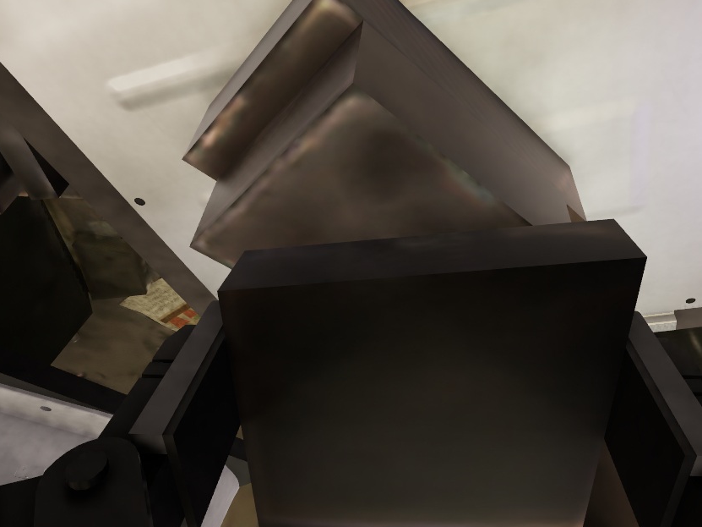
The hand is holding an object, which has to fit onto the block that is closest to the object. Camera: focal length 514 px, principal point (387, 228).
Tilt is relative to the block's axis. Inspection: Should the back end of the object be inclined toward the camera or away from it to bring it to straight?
The back end should be inclined 22° away from the camera.

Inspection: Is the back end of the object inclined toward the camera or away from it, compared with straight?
The back end is inclined 22° toward the camera.

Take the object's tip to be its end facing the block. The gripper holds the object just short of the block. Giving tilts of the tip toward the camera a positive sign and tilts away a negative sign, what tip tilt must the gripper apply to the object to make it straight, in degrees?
+22°

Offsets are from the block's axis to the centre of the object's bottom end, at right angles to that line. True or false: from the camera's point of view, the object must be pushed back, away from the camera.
True

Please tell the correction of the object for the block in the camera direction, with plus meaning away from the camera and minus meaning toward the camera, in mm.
+2 mm

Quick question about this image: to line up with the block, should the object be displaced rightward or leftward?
It should be displaced leftward.

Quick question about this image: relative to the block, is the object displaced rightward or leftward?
It's displaced rightward.

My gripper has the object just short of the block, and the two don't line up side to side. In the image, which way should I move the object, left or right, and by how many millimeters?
Left, 8 mm
